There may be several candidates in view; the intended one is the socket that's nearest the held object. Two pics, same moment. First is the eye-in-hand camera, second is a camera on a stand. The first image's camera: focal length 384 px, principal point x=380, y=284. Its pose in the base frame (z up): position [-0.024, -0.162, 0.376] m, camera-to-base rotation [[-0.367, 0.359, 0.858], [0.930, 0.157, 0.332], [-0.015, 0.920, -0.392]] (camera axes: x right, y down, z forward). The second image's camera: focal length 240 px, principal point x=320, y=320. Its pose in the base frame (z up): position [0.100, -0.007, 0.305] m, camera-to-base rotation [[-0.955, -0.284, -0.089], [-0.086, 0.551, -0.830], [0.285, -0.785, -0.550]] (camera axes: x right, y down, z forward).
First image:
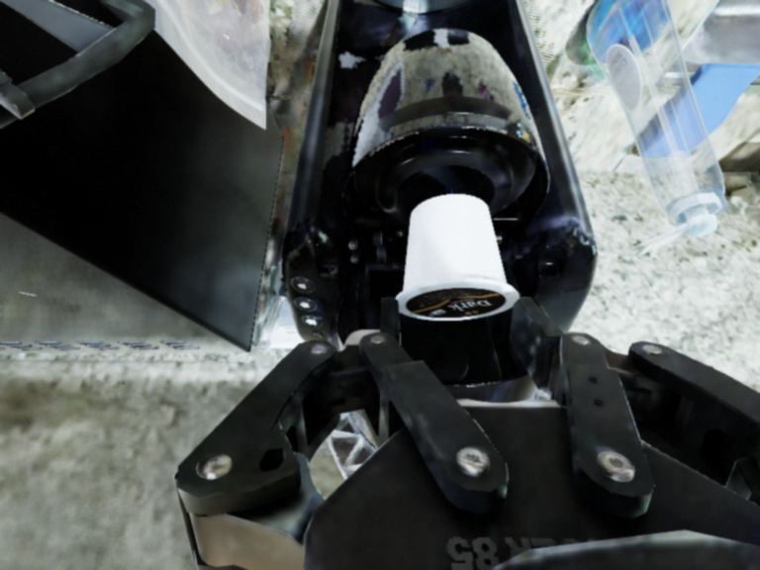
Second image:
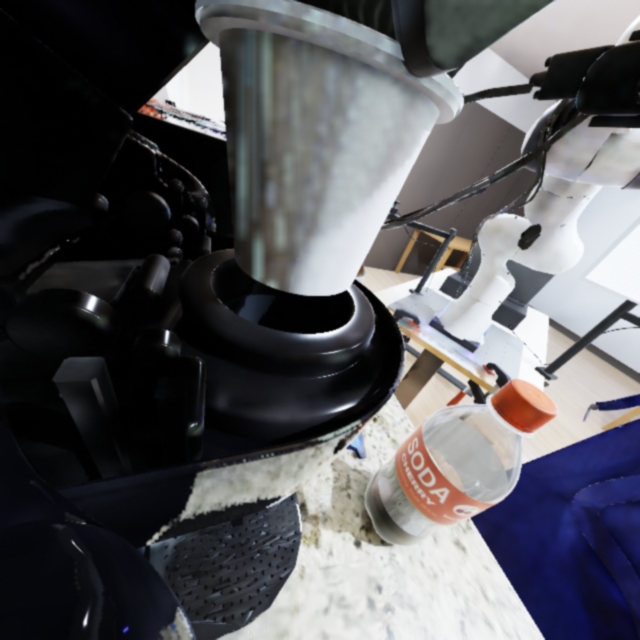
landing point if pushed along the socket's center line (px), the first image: x=447, y=198
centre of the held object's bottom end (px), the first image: x=449, y=216
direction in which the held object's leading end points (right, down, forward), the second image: [-0.25, 0.78, 0.58]
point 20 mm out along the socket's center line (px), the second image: x=302, y=228
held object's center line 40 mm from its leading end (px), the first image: x=454, y=297
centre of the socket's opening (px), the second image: x=288, y=287
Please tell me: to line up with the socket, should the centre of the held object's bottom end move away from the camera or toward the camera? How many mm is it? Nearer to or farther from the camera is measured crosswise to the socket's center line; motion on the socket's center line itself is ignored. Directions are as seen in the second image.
away, 2.0 mm
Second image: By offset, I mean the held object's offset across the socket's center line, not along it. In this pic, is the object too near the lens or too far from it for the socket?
Too near
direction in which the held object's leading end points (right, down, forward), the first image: [0.00, -0.94, 0.35]
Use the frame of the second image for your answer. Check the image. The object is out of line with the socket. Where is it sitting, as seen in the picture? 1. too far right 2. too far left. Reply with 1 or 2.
1
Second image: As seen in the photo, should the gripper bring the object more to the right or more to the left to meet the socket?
It should bring it more to the left.
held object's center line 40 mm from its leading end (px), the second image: x=333, y=90
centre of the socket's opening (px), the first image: x=443, y=198
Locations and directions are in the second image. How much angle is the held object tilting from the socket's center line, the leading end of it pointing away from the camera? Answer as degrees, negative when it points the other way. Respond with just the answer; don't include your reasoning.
+1
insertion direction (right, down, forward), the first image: [0.02, -0.92, 0.39]
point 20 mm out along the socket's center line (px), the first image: x=445, y=235
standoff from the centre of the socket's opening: 9.8 mm
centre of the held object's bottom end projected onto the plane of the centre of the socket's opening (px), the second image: x=289, y=290
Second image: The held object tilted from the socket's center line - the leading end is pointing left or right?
right
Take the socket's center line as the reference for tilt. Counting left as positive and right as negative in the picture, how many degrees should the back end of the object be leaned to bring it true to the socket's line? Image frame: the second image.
-2°
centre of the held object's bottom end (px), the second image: x=296, y=263
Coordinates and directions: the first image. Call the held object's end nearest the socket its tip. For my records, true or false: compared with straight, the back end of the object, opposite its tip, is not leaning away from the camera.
False
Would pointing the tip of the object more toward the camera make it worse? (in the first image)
Yes
